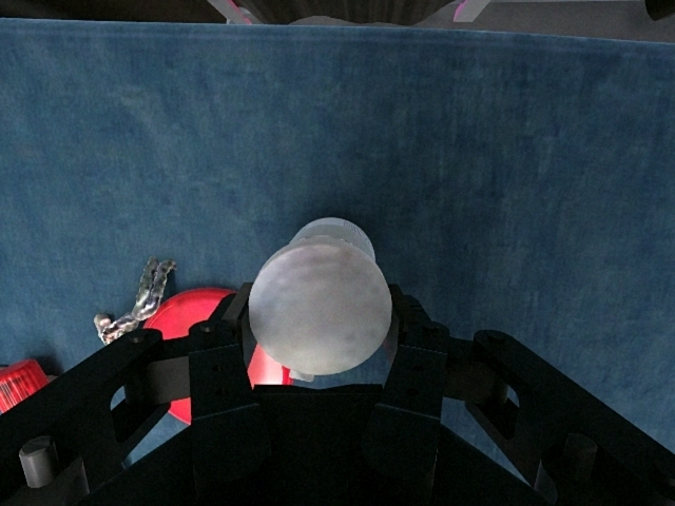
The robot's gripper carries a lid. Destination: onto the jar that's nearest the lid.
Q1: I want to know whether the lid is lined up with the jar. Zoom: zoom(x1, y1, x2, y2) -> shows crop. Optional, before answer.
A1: zoom(210, 170, 430, 390)
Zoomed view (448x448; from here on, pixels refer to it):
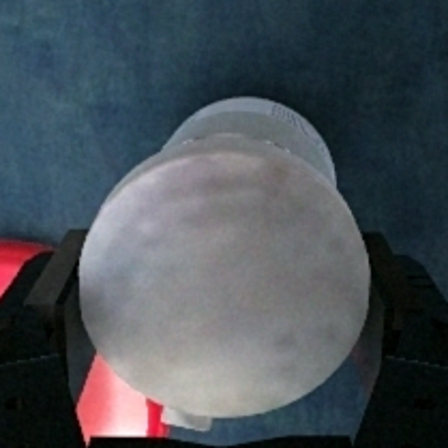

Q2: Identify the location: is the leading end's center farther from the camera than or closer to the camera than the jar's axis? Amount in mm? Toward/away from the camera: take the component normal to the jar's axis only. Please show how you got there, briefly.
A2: Leading end at [225, 269], jar at [230, 237]
Gap along the axis ≈ 25.3 mm
Pushed straight on, it lands at [239, 222]
Its miss has a component of 17.0 px closer to the camera
Scale that way ≈ 4.18 px/mm
Offset = 17.0 / 4.18 = 4.1 mm
Answer: closer, 4.1 mm

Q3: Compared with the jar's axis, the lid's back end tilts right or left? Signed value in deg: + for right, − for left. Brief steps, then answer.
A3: Leading end at [225, 269]
10 mm back along its center line: [225, 293]
If it were straight, that would be at [218, 292]
The difference has a component of 6.2 px right
At about 5.66 px/mm, that's 6.2 / 5.66 = 1.1 mm
Its back end leans asin(1.1 / 10) = 6° that way, so its leading end points left
Answer: 6

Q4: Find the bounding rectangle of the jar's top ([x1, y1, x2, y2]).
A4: [123, 132, 339, 335]

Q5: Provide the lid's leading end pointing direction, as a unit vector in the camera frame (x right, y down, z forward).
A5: [-0.03, -0.29, 0.96]
